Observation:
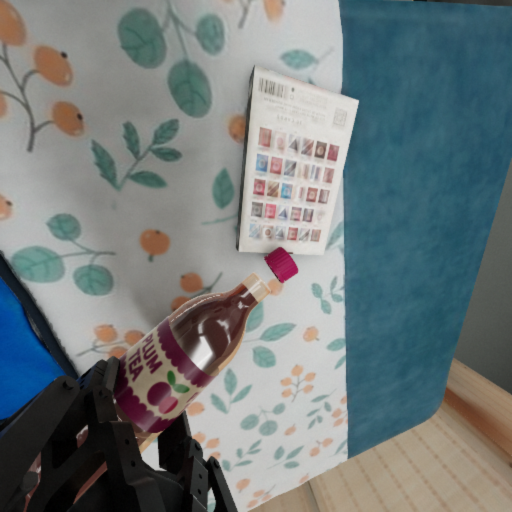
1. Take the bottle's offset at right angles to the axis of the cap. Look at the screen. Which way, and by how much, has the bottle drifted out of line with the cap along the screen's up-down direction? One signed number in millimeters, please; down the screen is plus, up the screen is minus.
+3 mm
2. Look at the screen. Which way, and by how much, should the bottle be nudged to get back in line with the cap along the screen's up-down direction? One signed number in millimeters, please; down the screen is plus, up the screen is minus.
-3 mm
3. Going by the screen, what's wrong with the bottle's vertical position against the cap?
It's low
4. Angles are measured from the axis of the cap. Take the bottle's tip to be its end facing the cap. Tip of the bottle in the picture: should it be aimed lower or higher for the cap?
lower
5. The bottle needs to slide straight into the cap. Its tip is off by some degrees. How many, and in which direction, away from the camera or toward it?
13 degrees, away from the camera.
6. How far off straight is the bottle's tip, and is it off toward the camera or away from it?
13°, away from the camera
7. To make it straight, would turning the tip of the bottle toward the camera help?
Yes
